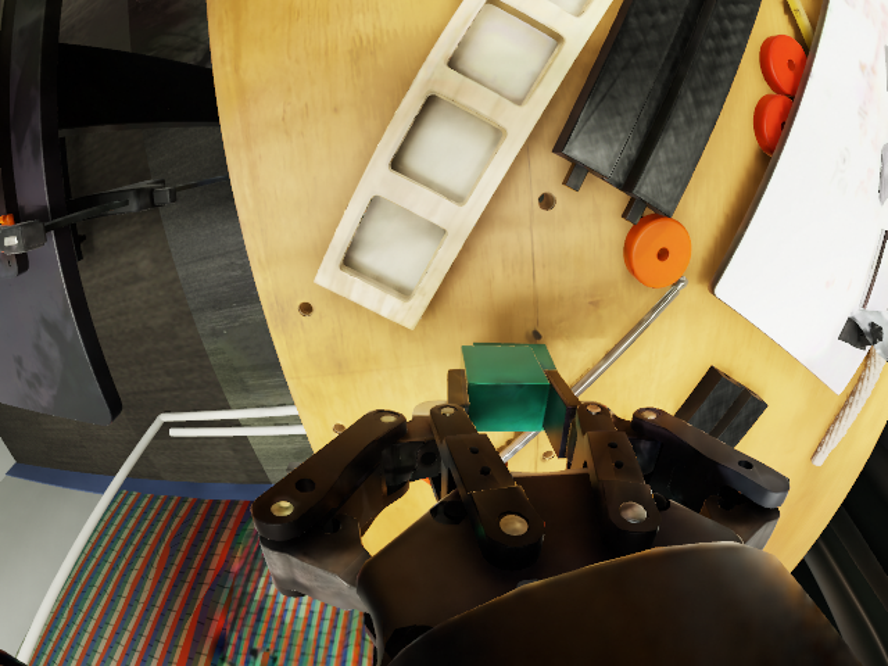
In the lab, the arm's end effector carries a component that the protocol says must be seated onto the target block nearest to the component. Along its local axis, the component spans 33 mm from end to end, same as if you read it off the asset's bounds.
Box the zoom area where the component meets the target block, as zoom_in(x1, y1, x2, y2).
zoom_in(340, 260, 590, 510)
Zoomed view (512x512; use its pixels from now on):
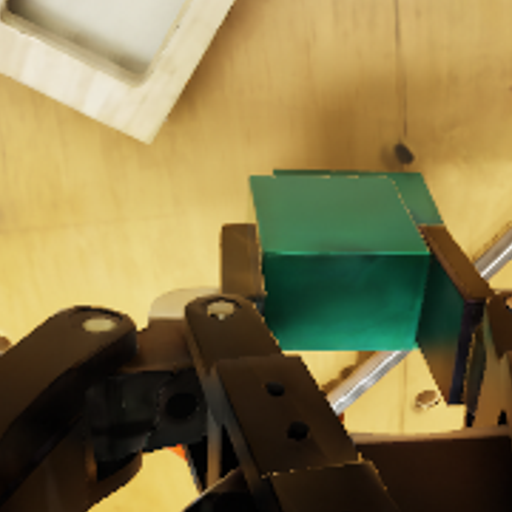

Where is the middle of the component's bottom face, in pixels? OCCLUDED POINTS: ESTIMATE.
(316, 220)

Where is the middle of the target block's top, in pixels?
(357, 294)

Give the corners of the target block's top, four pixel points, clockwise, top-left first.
(279, 226), (451, 229), (424, 352), (268, 353)

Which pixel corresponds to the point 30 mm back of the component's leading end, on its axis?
(332, 300)

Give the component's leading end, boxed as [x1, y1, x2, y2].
[243, 173, 391, 263]

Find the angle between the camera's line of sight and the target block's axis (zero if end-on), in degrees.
37°

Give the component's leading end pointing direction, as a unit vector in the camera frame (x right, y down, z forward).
[0.00, -0.45, 0.89]

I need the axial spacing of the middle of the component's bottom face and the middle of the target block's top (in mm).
0.4 mm

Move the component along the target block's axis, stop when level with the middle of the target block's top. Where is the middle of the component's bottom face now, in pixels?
(316, 219)

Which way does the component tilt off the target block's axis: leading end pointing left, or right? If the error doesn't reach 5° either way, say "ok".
ok

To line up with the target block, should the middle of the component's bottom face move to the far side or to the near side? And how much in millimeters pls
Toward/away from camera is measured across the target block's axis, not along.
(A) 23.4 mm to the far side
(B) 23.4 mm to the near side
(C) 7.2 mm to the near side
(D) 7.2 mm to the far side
A

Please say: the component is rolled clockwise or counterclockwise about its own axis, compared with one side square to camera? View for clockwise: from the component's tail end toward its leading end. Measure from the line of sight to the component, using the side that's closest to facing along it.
clockwise

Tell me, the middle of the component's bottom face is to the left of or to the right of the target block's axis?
left

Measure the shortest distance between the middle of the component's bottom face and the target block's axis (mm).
24.0 mm
